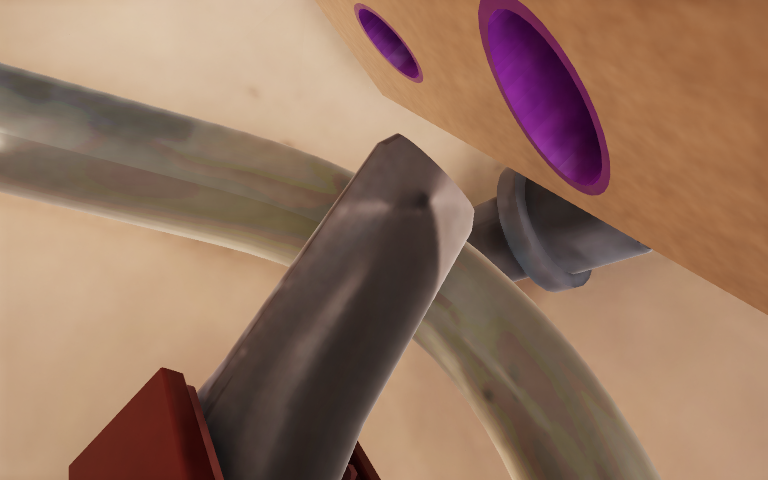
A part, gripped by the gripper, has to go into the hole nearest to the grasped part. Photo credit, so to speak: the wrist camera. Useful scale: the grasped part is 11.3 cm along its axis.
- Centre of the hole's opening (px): [546, 109]
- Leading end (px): [438, 176]
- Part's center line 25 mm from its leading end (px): [364, 292]
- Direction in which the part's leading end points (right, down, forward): [0.54, -0.84, 0.09]
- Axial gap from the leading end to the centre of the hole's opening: 16 mm
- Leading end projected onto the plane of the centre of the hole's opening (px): [501, 114]

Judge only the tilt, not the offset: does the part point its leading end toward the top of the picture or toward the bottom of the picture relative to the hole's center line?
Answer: Up

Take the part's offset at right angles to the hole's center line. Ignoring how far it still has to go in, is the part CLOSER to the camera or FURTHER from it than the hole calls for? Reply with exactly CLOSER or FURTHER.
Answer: FURTHER

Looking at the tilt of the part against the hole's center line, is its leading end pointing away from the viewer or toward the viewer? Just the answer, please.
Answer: Away

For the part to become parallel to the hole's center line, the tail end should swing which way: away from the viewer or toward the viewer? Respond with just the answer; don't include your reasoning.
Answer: Away
